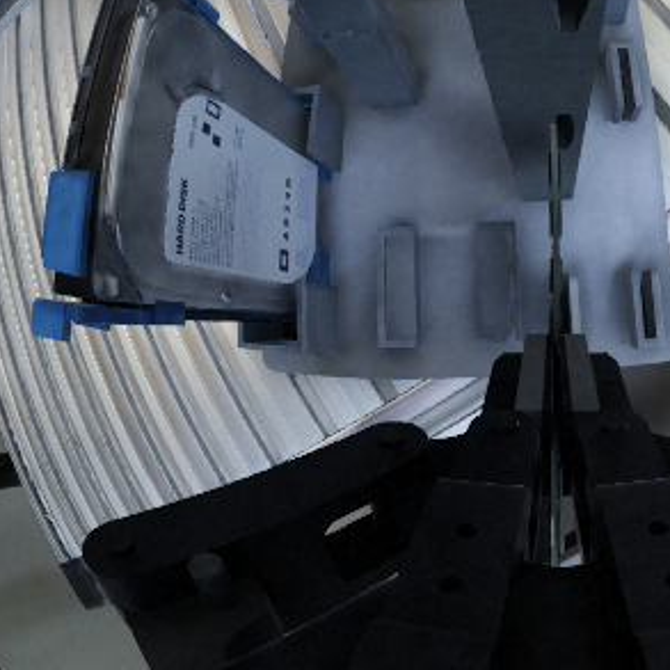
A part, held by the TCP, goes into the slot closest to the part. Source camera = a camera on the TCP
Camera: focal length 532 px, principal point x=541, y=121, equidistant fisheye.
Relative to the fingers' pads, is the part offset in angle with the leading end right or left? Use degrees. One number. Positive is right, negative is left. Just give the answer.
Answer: 0
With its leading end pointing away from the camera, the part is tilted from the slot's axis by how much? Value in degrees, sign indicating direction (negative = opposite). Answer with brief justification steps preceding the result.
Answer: If it were straight, the part would be seen about 73° from end-on
It's seen about 74° from end-on
Its rear end leans 74 - 73 = 1° away from the camera, so its leading end points towards the camera
Final answer: -1
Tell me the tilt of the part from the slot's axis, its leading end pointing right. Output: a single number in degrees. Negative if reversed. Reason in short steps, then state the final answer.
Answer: Leading end at x=553, y=139
50 mm back along its center line: x=554, y=320
If it were straight, that would be at x=564, y=320
The difference has a component of 9.9 px left
At about 3.8 px/mm, that's 9.9 / 3.8 = 2.6 mm
Its rear end leans asin(2.6 / 50) = 3° that way, so its leading end points right
Final answer: 3
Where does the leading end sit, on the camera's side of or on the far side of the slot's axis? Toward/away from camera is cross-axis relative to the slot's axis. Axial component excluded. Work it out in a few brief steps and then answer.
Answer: Leading end at x=553, y=139, slot at x=563, y=133
Gap along the axis ≈ 3.8 mm
Pushed straight in, it lands at x=552, y=126
Its miss has a component of 8.0 px towards the camera
Scale that way ≈ 1.09 px/mm
Offset = 8.0 / 1.09 = 7.3 mm
Final answer: camera's side
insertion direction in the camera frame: [-0.05, -0.94, 0.33]
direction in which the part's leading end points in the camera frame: [0.00, -0.95, 0.30]
